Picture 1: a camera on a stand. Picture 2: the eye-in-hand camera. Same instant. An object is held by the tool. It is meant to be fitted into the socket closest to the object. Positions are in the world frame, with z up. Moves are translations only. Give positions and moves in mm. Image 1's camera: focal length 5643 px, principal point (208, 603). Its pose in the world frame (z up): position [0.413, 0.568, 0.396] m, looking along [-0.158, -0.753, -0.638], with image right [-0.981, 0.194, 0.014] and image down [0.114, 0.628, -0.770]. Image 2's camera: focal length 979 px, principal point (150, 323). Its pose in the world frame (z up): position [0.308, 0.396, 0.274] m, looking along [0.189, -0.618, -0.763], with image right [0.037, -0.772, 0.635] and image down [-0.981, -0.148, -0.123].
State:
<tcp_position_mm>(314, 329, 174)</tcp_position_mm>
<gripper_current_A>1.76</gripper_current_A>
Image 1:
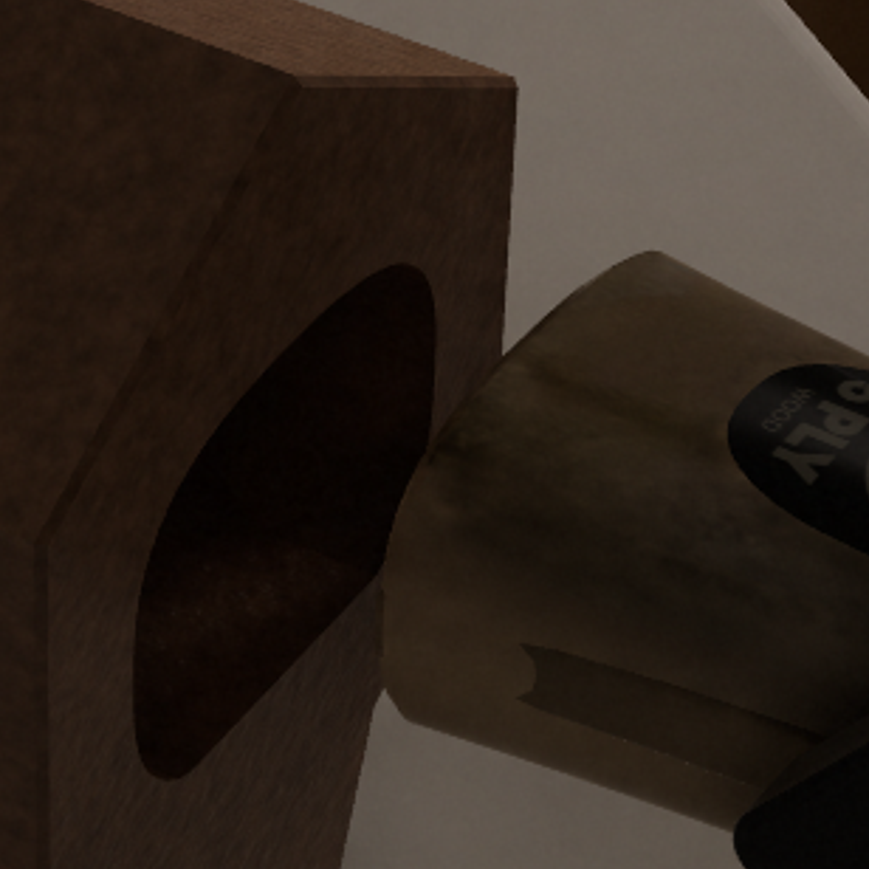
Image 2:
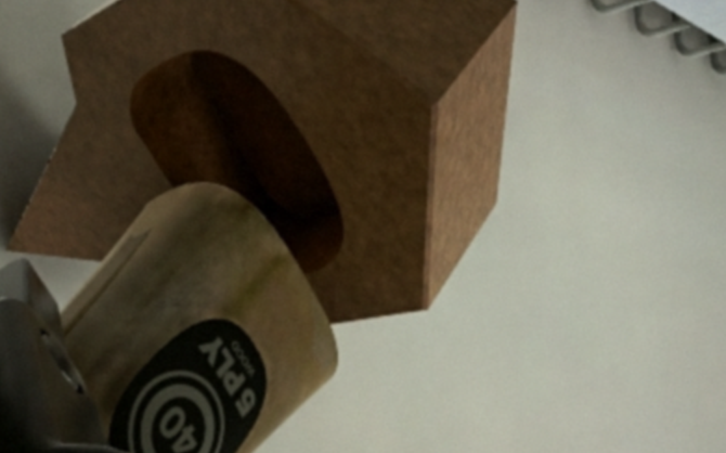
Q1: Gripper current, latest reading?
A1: 1.76 A
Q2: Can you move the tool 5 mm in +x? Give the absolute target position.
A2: (319, 329, 174)
